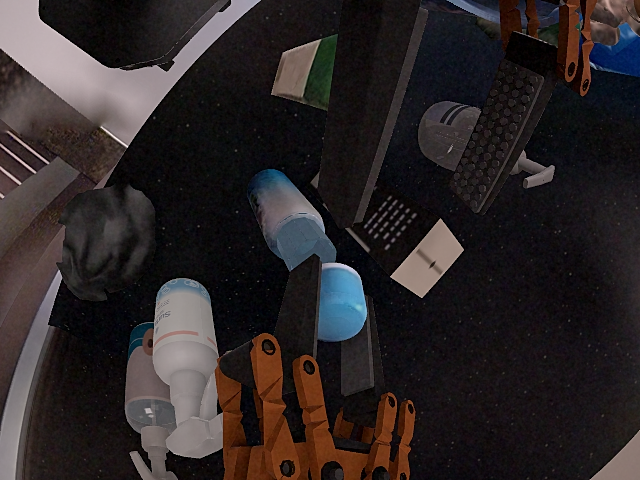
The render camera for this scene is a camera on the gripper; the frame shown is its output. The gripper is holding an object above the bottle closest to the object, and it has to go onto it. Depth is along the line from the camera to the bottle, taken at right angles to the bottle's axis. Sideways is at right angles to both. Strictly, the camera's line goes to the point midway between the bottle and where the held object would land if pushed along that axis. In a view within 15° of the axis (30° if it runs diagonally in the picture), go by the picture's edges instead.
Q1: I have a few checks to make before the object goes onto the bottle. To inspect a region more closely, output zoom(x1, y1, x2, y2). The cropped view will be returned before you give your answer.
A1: zoom(260, 230, 410, 380)
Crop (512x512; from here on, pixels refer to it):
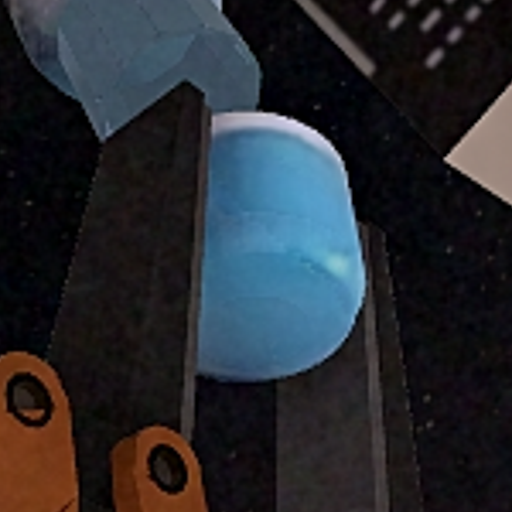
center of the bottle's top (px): (181, 103)
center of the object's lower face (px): (242, 194)
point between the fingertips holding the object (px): (248, 192)
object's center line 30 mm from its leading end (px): (251, 321)
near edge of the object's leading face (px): (199, 119)
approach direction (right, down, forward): [-0.37, -0.50, 0.79]
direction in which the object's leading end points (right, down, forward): [-0.02, -0.55, 0.83]
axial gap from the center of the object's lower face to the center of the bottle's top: 0.015 m
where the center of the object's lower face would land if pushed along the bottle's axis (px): (210, 145)
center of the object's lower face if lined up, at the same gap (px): (212, 152)

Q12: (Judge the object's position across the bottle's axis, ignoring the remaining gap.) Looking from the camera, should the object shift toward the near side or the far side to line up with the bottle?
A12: Near side

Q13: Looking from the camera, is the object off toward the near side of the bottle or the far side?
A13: Far side

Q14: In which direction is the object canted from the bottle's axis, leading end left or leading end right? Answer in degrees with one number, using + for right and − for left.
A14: 19

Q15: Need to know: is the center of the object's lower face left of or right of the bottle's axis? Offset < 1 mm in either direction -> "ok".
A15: ok
